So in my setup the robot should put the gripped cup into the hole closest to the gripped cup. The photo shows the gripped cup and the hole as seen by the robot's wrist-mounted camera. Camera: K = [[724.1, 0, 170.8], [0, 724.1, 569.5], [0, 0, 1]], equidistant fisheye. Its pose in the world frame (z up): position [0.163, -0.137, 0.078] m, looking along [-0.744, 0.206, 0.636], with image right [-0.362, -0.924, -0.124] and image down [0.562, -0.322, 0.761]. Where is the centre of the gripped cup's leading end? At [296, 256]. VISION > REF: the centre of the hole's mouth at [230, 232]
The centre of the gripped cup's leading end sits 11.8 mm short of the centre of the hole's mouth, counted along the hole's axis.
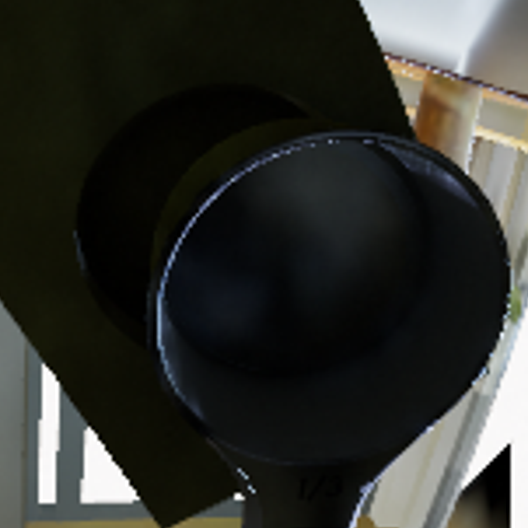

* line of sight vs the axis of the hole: 18 degrees
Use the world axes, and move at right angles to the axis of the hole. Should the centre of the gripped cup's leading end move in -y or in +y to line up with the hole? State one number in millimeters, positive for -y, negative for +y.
-9.6
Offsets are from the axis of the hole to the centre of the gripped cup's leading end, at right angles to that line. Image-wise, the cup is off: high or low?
Low
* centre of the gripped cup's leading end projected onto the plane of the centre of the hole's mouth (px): [281, 241]
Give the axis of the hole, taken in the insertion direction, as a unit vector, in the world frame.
[-0.88, 0.48, 0.00]
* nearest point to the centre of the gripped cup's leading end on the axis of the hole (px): [243, 247]
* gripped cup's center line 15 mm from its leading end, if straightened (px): [319, 279]
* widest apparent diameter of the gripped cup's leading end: 283 px
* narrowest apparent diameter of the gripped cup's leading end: 253 px
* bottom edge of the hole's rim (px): [225, 368]
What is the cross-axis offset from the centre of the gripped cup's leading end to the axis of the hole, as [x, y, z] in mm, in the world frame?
[5.2, 9.6, -0.4]
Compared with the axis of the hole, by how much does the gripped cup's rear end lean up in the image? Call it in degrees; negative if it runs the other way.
-5
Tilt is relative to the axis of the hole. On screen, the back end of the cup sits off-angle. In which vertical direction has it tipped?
Down
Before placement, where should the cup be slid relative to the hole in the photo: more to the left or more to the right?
It should be slid more to the left.
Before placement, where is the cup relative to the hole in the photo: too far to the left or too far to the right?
It's too far to the right.
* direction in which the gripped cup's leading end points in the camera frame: [-0.13, -0.72, 0.69]
